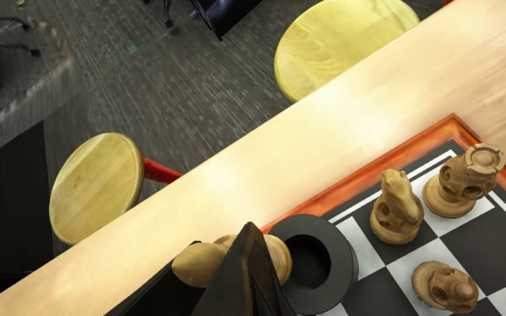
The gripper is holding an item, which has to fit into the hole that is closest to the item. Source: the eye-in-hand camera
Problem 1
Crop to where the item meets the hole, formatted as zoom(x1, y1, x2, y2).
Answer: zoom(130, 26, 420, 316)
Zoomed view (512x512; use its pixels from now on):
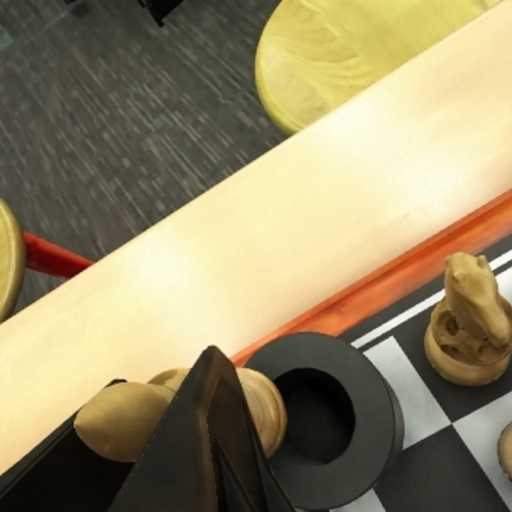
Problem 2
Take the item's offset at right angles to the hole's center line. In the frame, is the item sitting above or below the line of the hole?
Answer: Below
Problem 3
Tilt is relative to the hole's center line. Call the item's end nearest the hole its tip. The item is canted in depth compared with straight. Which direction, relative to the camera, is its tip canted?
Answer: Away from the camera
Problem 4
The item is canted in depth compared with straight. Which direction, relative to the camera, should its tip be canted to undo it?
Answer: Toward the camera
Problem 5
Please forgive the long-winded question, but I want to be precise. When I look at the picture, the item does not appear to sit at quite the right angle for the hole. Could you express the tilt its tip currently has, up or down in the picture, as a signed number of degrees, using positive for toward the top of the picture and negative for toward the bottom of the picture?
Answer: +4°
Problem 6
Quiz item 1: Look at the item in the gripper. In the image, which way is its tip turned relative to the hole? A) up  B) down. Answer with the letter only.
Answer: A
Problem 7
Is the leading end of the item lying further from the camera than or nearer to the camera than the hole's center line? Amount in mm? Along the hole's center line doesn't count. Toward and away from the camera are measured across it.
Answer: 18.0 mm further
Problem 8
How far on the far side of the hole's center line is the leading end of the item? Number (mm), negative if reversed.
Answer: 18.0
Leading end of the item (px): [241, 416]
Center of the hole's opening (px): [306, 415]
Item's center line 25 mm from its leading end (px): [213, 418]
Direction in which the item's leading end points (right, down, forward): [0.35, 0.29, 0.89]
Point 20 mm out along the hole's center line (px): [291, 412]
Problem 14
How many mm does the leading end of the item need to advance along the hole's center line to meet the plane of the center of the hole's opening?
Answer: Can't tell exactly when looking along the axis: about 11 to 30 mm. A look from the side would help.
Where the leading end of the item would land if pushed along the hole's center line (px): [254, 417]
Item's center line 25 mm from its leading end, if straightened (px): [212, 412]
